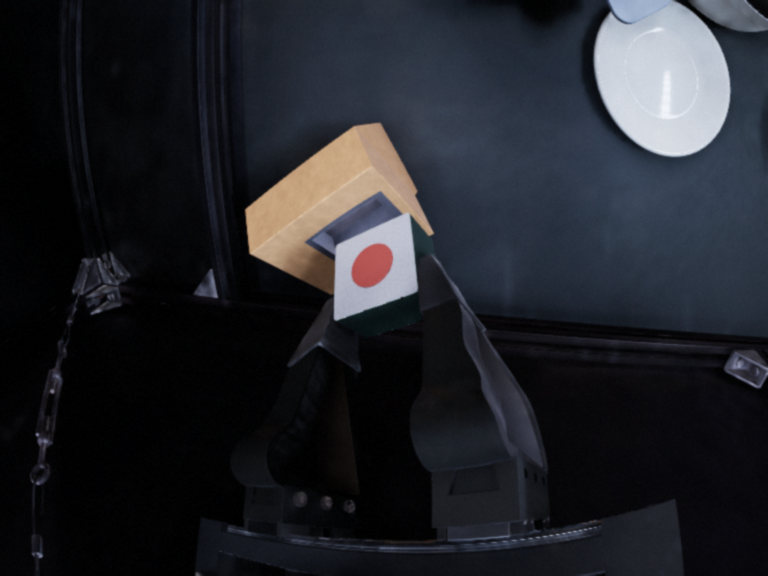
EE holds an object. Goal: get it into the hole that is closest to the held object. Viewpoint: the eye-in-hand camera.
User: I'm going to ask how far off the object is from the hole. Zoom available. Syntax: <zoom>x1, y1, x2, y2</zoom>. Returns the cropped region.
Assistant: <zoom>250, 140, 480, 370</zoom>
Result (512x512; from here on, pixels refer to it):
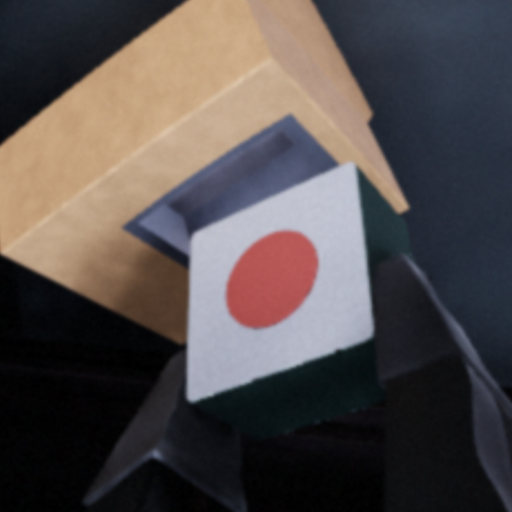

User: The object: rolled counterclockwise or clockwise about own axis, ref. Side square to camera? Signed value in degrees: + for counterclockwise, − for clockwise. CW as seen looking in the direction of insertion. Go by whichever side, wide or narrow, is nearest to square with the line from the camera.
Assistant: 30

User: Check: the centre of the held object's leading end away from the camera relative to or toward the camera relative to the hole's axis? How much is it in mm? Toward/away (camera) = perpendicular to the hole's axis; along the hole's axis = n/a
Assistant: Toward, 9 mm

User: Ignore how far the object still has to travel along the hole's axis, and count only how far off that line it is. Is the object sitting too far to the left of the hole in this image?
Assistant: No

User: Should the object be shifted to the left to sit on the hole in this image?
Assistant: Yes

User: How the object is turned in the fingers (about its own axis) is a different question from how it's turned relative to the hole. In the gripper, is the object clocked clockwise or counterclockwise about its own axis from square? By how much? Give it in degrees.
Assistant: 0°

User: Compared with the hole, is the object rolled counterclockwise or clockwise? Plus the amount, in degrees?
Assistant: Counterclockwise, 2°

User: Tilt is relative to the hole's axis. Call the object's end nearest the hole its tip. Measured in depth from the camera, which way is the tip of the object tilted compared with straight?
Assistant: Away from the camera

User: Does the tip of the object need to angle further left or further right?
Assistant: Further left
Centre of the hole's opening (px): (235, 198)
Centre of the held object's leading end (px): (298, 225)
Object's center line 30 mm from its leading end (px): (307, 364)
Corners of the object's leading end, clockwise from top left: (190, 233), (354, 158), (406, 218), (251, 282)
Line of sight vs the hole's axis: 51°
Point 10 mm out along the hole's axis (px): (247, 234)
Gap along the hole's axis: 19 mm
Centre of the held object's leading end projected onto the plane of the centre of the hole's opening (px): (270, 154)
